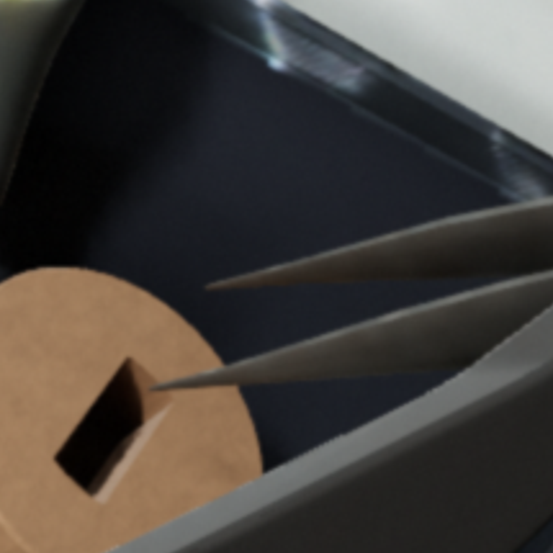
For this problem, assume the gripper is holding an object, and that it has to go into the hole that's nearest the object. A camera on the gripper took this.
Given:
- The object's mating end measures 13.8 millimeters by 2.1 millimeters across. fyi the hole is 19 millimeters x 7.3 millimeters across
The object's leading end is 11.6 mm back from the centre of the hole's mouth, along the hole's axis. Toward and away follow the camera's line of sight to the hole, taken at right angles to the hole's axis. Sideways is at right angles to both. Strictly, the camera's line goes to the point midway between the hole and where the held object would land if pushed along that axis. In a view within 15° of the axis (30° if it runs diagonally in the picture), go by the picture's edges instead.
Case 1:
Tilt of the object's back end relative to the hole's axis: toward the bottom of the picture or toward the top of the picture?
Down
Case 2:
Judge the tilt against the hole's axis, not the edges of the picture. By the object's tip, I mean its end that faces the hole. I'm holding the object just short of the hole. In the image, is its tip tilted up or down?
Up
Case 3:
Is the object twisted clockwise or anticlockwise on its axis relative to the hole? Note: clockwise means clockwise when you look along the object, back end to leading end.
Anticlockwise
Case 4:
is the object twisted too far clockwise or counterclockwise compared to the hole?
counterclockwise
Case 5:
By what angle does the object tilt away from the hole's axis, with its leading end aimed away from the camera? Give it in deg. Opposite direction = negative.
15
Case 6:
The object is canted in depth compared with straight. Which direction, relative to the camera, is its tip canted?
Away from the camera
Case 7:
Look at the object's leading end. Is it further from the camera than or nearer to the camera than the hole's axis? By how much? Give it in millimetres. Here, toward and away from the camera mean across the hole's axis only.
Further, 4 mm
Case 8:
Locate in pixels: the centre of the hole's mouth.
[115, 428]
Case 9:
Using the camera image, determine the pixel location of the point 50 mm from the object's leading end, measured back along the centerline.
[515, 281]
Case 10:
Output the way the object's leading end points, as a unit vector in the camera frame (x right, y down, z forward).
[-0.57, 0.14, 0.81]
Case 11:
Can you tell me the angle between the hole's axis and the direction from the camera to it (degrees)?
43°
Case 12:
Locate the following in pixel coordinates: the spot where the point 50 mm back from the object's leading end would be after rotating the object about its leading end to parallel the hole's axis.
[498, 80]
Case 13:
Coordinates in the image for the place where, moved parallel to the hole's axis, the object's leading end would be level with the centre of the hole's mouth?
[118, 385]
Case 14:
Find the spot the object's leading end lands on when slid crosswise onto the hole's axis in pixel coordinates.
[176, 381]
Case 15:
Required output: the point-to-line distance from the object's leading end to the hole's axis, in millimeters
6 mm
